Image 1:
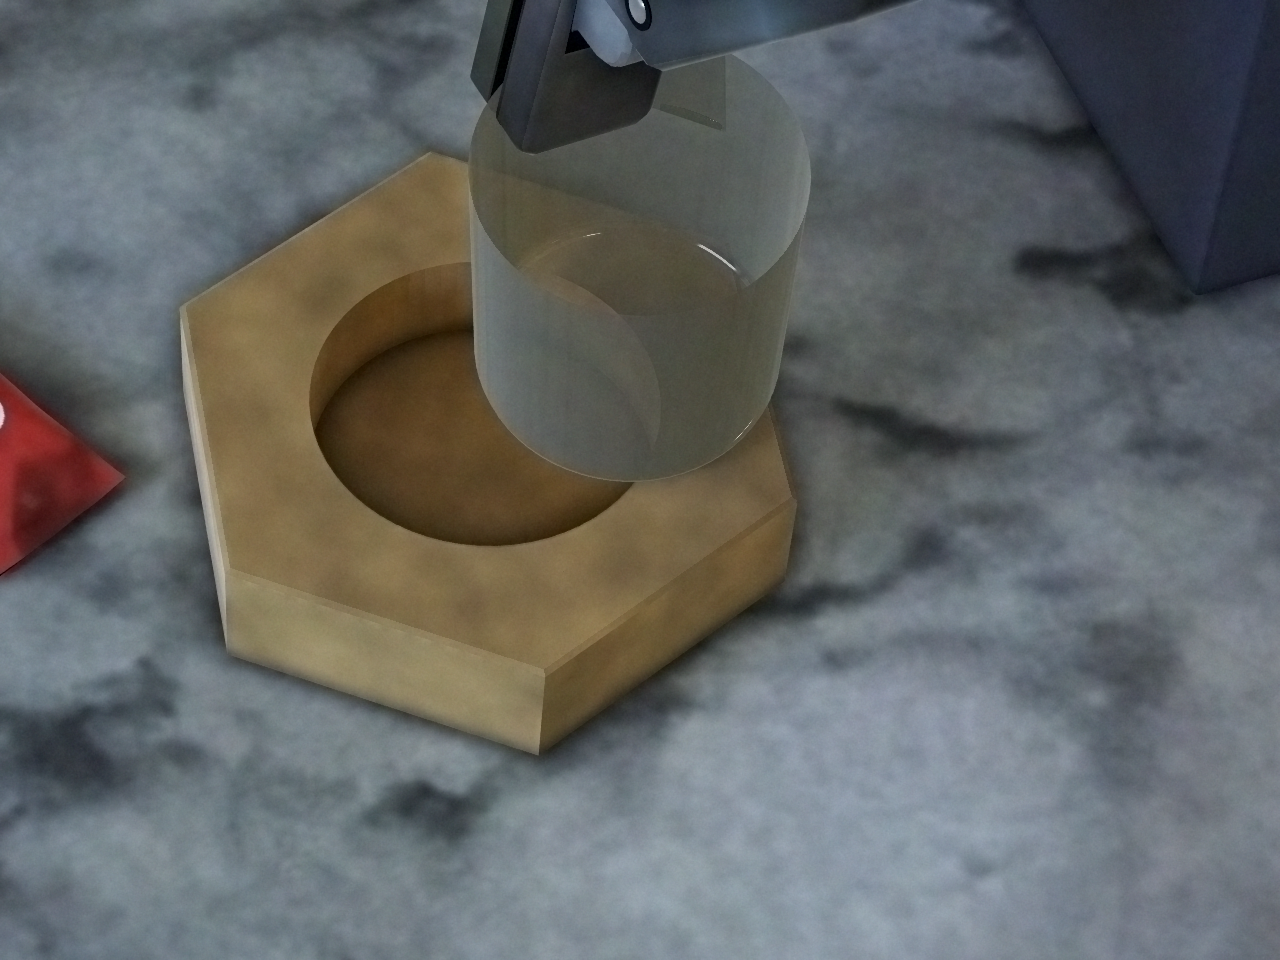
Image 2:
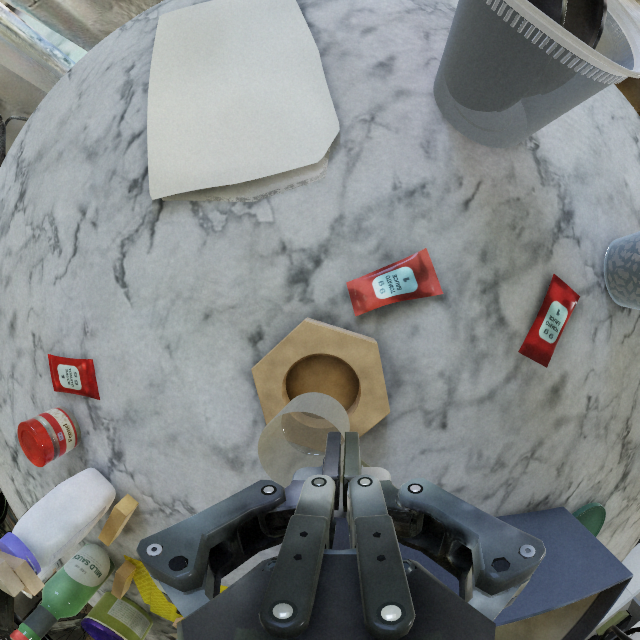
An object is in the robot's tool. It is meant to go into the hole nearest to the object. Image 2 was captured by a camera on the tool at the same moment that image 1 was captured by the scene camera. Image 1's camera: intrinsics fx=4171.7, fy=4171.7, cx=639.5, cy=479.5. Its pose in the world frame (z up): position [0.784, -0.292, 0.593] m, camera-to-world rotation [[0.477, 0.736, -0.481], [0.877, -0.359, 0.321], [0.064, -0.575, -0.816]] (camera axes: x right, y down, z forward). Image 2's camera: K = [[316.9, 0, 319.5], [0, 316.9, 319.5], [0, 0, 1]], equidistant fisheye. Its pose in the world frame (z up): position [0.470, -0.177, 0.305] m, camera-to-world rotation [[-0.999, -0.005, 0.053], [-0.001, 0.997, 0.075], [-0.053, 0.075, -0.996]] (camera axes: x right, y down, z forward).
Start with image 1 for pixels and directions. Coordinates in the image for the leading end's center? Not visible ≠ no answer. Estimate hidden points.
(627, 354)
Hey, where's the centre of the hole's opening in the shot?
(485, 400)
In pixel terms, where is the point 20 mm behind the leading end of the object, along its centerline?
(632, 280)
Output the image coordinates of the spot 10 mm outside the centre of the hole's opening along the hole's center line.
(487, 358)
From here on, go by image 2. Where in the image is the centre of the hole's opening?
(321, 392)
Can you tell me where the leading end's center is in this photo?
(315, 424)
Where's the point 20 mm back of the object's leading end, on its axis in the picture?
(310, 435)
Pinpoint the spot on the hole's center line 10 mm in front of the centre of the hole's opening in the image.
(320, 397)
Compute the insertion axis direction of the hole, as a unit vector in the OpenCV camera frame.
[0.05, -0.07, 1.00]
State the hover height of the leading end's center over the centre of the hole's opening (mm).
2.8
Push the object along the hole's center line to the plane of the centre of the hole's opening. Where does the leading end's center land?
(315, 422)
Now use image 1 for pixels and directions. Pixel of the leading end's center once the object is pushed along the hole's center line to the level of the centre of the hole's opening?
(625, 366)
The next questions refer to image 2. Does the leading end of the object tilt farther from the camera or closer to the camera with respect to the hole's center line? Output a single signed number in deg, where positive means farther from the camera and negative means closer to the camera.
3
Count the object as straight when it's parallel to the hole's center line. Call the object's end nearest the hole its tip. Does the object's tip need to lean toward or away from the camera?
It needs to lean toward the camera.
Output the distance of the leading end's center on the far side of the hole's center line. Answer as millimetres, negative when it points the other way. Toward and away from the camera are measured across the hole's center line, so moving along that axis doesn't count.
21.2
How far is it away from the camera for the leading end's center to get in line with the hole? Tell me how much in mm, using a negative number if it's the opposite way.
-21.2
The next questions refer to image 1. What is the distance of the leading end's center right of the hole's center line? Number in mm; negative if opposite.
19.6
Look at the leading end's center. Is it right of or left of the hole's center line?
right
